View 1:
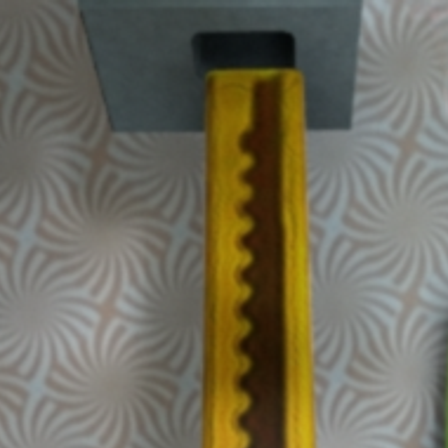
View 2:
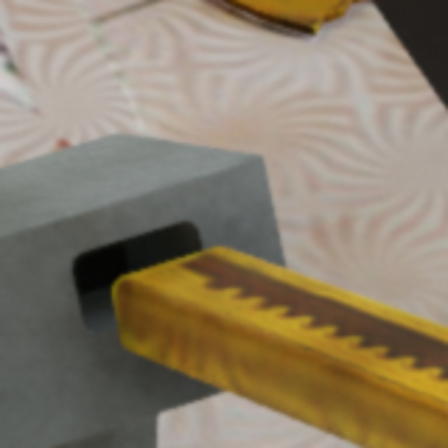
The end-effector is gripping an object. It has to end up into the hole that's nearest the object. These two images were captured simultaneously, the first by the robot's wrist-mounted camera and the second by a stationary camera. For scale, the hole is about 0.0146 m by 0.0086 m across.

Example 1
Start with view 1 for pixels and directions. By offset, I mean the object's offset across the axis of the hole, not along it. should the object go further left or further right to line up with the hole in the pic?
further left
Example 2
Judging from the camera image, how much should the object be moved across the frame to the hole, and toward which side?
2 mm toward the left
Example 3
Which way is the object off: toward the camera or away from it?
Away from the camera, 2 mm.
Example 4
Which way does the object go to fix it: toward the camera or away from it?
Toward the camera, 2 mm.
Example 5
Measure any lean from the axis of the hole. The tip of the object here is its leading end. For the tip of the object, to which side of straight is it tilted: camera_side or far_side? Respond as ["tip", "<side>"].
["tip", "camera_side"]
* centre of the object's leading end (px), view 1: [255, 85]
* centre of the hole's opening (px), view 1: [244, 57]
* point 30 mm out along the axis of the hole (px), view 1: [242, 226]
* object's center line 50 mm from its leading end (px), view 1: [258, 407]
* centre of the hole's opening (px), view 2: [141, 277]
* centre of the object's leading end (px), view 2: [172, 296]
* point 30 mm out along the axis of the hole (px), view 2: [277, 307]
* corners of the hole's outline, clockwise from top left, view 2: [69, 256], [196, 217], [213, 297], [87, 337]
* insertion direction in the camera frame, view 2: [-0.43, -0.14, 0.89]
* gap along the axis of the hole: 3 mm
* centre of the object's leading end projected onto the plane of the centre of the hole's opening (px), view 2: [158, 293]
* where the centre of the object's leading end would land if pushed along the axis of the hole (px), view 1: [255, 69]
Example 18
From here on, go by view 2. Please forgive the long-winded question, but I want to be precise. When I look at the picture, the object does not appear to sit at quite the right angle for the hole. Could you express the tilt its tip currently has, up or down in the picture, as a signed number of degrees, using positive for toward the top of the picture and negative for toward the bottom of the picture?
+4°
